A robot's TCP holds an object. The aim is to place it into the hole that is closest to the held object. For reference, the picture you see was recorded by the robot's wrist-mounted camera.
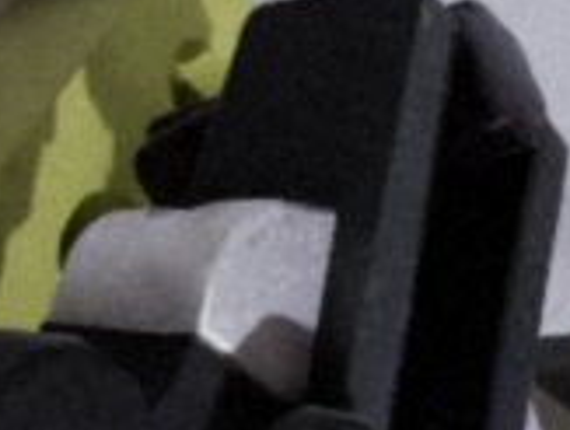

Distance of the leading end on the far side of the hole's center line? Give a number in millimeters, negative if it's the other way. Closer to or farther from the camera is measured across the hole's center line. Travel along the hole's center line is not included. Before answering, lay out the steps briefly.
Leading end at (176, 181), hole at (114, 263)
Gap along the axis ≈ 9.7 mm
Pushed straight in, it lands at (115, 199)
Its miss has a component of 14.5 px away from the camera
Scale that way ≈ 5.44 px/mm
Offset = 14.5 / 5.44 = 2.7 mm
Answer: 2.7
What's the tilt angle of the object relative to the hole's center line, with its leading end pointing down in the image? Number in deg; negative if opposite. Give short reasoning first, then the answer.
Leading end at (176, 181)
30 mm back along its center line: (400, 99)
If it were straight, that would be at (406, 115)
The difference has a component of 17.0 px up in the image
At about 9.99 px/mm, that's 17.0 / 9.99 = 1.7 mm
Its back end leans asin(1.7 / 30) = 3° that way, so its leading end points down in the image
Answer: 3
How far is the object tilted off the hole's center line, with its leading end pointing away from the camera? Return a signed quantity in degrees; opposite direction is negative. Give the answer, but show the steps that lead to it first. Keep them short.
If it were straight, the object would be seen about 54° from end-on
It's seen about 54° from end-on
Its back end leans 54 - 54 = 0°
Answer: 0
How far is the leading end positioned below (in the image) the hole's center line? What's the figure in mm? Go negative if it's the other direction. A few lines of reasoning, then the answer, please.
Leading end at (176, 181), hole at (114, 263)
Gap along the axis ≈ 9.7 mm
Pushed straight in, it lands at (115, 199)
Its miss has a component of 62.3 px up in the image
Scale that way ≈ 8.55 px/mm
Offset = 62.3 / 8.55 = 7.3 mm
Answer: -7.3
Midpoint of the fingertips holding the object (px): (409, 85)
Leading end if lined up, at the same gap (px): (178, 248)
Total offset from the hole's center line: 7.8 mm
